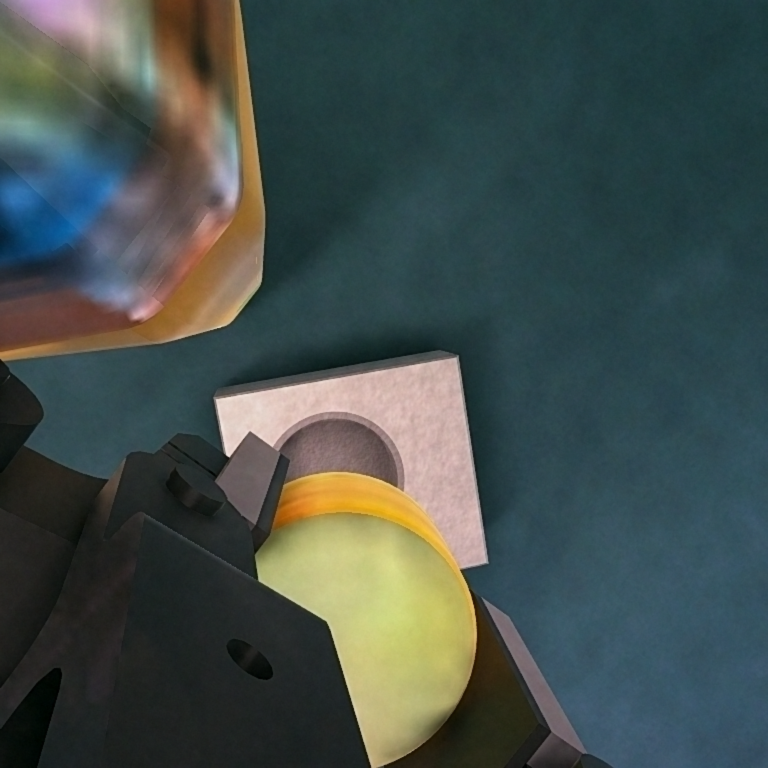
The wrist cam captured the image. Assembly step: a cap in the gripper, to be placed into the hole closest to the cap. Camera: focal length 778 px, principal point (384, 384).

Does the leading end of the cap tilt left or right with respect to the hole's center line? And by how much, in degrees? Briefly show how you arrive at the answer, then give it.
Leading end at (336, 585)
20 mm back along its center line: (341, 645)
If it were straight, that would be at (353, 648)
The difference has a component of 12.5 px left
At about 8.8 px/mm, that's 12.5 / 8.8 = 1.4 mm
Its back end leans asin(1.4 / 20) = 4° that way, so its leading end points right
So: Right, 4°

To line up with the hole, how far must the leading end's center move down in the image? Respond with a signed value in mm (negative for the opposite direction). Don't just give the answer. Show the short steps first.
Leading end at (336, 585), hole at (334, 482)
Gap along the axis ≈ 103.3 mm
Pushed straight in, it lands at (298, 448)
Its miss has a component of 34.8 px up in the image
Scale that way ≈ 3.64 px/mm
Offset = 34.8 / 3.64 = 9.6 mm
So: 9.6

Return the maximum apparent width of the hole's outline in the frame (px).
129 px

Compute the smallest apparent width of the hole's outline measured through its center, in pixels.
124 px

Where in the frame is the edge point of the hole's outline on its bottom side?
(334, 544)

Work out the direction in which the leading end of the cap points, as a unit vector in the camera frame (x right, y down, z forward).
[-0.09, -0.08, 0.99]
